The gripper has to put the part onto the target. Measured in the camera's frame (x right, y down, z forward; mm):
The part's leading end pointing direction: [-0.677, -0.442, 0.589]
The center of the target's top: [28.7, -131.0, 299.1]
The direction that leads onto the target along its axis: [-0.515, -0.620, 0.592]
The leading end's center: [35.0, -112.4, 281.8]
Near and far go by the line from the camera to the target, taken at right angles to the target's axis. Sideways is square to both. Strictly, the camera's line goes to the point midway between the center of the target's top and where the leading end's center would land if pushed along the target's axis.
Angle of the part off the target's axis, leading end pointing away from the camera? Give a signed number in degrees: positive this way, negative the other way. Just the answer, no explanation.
-6
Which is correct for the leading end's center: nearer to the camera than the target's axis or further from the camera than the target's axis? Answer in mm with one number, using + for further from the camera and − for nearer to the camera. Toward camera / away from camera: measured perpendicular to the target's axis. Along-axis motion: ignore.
-6.0
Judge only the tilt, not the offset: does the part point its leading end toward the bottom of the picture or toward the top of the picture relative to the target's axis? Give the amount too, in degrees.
13° down
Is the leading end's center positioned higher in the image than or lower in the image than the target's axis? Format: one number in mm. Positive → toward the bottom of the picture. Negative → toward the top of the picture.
4.8
